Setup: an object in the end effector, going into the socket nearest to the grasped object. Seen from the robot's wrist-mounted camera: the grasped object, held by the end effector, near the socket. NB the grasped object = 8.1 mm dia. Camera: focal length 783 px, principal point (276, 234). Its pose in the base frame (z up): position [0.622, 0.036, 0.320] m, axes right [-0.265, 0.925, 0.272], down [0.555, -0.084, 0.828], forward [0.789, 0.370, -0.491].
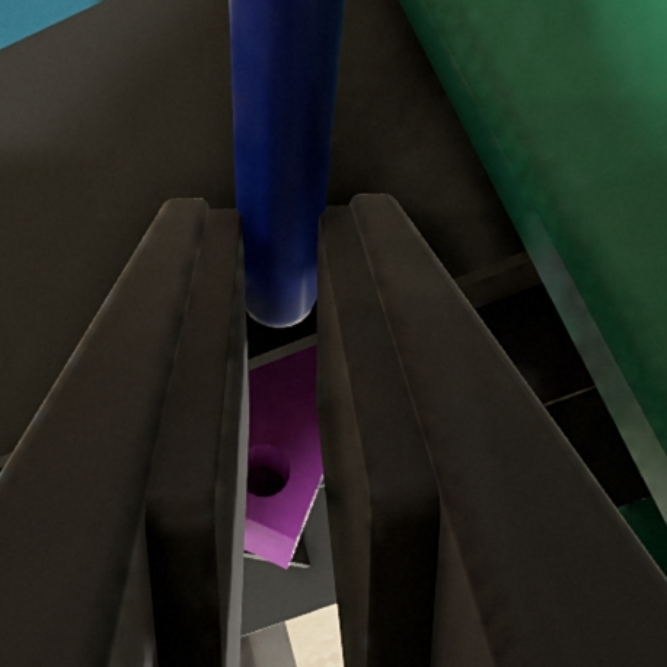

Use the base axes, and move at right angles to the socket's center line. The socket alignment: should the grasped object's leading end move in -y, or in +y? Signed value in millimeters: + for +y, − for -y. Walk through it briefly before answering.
Move right ≈ 0.5 mm, along [-0.23, 0.93, 0.27]
Move down in the image ≈ -4.2 mm, along [0.06, -0.26, 0.96]
y: 0.5 × 0.93 + -4.2 × -0.26 = 1.6 mm
Answer: 1.6
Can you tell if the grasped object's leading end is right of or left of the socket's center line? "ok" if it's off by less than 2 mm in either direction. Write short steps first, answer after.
Leading end at (278, 304), socket at (264, 470)
Gap along the axis ≈ 82.9 mm
Pushed straight in, it lands at (261, 491)
Its miss has a component of 2.7 px left
Scale that way ≈ 5.05 px/mm
Offset = 2.7 / 5.05 = 0.5 mm
Answer: ok
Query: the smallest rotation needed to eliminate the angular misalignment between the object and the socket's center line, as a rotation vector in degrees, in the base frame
[-2, 9, 1]
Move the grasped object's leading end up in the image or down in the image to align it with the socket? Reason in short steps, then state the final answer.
Leading end at (278, 304), socket at (264, 470)
Gap along the axis ≈ 82.9 mm
Pushed straight in, it lands at (261, 491)
Its miss has a component of 21.4 px down in the image
Scale that way ≈ 5.14 px/mm
Offset = 21.4 / 5.14 = 4.2 mm
Answer: up
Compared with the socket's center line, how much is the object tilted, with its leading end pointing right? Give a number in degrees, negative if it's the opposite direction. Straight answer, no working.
1
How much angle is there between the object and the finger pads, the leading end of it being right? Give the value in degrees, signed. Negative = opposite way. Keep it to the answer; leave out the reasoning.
-1
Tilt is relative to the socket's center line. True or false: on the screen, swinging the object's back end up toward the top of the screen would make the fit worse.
True
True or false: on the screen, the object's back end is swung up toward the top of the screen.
True
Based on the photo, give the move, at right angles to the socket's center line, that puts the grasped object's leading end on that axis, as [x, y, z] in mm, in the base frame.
[-0.4, 1.6, -3.9]
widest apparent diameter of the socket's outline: 53 px
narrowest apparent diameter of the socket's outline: 52 px
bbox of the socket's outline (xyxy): [237, 444, 290, 497]
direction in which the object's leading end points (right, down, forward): [-0.02, 0.66, 0.75]
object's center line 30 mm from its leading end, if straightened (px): (294, 123)
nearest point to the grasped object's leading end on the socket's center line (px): (282, 270)
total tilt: 10°
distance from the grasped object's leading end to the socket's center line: 4.2 mm
